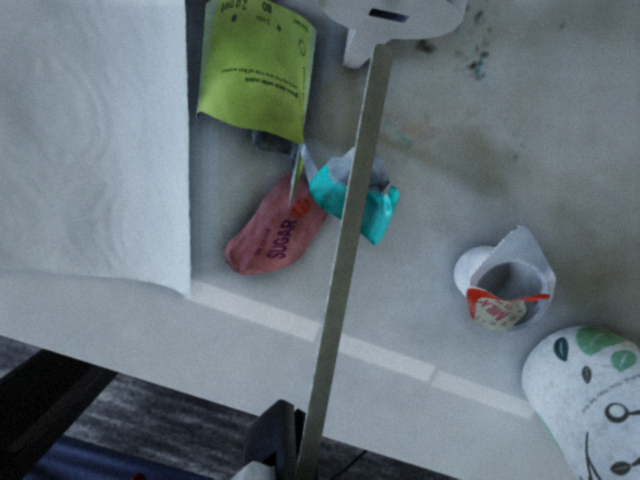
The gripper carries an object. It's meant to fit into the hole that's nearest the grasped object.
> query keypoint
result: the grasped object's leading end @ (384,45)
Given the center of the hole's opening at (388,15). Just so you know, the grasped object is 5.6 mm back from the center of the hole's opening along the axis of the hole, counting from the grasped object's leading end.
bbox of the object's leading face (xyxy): [373, 41, 394, 49]
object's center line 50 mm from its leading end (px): (351,223)
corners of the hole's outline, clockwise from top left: (371,8), (410,16), (404,22), (367,15)
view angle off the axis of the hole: 71.6°
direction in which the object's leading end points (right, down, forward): [0.17, -0.98, -0.09]
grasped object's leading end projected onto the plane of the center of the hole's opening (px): (388,22)
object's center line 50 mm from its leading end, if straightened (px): (350,219)
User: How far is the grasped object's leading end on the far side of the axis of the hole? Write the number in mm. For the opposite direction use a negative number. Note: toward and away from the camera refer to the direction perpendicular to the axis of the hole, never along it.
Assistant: 5
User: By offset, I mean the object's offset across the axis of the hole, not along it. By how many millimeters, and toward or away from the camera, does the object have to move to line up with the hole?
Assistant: 5 mm toward the camera.
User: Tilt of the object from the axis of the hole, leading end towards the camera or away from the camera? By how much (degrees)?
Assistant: away, 10.4°
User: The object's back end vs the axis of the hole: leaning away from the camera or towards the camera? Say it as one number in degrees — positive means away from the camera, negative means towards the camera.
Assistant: -10.4
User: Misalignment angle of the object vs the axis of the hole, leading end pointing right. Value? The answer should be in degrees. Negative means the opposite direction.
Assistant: -0.6
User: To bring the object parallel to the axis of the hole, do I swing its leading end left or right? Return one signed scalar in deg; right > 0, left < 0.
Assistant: 0.6
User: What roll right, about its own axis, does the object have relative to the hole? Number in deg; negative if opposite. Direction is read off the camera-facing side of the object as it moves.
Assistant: 7.8
